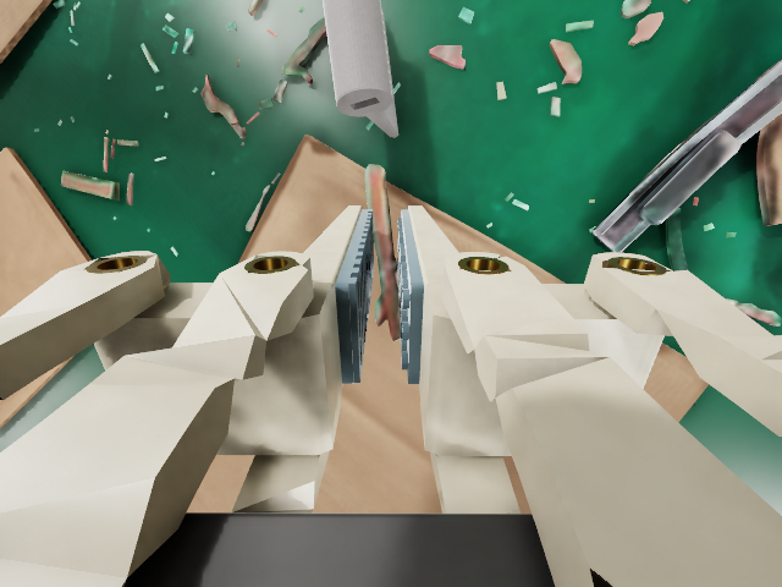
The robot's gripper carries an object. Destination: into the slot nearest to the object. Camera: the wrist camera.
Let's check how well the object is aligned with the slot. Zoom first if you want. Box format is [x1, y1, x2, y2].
[270, 70, 470, 270]
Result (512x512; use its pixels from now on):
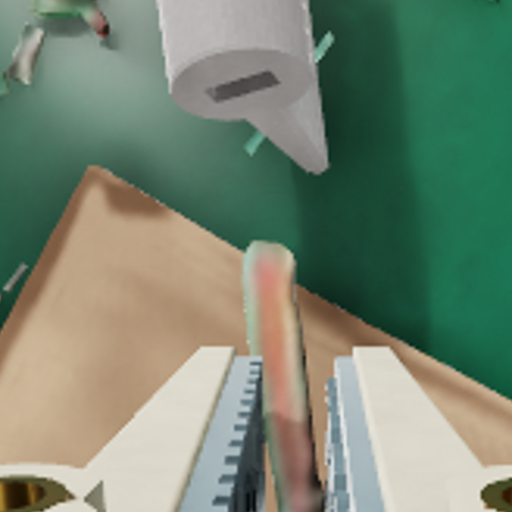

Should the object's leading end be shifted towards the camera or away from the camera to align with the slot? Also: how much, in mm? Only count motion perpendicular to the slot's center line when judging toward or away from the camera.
towards, 3.8 mm

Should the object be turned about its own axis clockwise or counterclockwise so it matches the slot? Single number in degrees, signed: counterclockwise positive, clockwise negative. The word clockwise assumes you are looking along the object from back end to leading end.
9.4

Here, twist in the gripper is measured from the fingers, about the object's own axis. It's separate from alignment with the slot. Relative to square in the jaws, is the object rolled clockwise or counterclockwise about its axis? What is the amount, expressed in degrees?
counterclockwise, 10.3°

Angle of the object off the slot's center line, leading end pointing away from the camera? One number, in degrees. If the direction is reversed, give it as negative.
14.8

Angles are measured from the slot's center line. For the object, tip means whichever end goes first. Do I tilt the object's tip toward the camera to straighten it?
Yes.

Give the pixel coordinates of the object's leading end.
[263, 242]

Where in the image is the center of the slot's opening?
[242, 87]

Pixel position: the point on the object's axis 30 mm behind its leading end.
[291, 463]

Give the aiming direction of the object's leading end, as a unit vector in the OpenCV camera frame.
[-0.12, -0.97, 0.20]

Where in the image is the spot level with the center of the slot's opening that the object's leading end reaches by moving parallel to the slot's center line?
[245, 101]

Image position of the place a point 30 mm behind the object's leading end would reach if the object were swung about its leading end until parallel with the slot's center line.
[293, 475]
